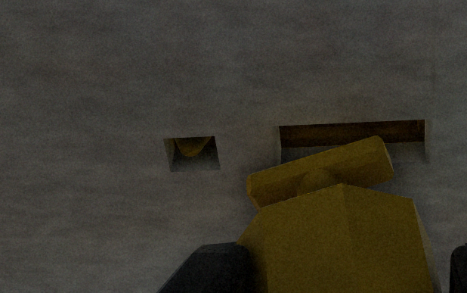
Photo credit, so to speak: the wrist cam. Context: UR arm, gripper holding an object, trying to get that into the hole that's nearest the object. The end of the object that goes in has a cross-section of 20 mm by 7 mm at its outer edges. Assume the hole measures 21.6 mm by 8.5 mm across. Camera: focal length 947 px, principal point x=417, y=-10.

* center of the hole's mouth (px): x=352, y=147
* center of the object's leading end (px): x=318, y=164
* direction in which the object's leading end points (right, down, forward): [-0.19, -0.65, 0.73]
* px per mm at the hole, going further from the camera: 4.7
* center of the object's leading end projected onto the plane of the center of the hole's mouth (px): x=318, y=149
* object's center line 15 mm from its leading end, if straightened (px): x=317, y=253
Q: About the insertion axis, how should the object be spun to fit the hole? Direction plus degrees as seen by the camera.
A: CW 14°
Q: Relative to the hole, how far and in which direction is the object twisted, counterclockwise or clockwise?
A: It's twisted 14° counterclockwise.
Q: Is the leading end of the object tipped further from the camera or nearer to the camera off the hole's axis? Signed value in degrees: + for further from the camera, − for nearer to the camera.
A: -2
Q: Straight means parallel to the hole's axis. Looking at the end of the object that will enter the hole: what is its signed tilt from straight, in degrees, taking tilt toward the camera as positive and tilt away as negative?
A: 2°
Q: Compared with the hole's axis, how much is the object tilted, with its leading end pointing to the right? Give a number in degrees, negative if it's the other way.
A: -7
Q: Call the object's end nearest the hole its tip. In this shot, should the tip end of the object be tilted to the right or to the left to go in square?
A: It should be tilted to the right.
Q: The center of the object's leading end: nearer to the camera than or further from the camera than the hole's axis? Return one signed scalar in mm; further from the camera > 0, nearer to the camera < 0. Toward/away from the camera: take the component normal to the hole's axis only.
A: 0.4
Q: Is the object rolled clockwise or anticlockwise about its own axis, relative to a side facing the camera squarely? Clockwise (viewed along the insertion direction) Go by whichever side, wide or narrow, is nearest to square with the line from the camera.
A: anticlockwise
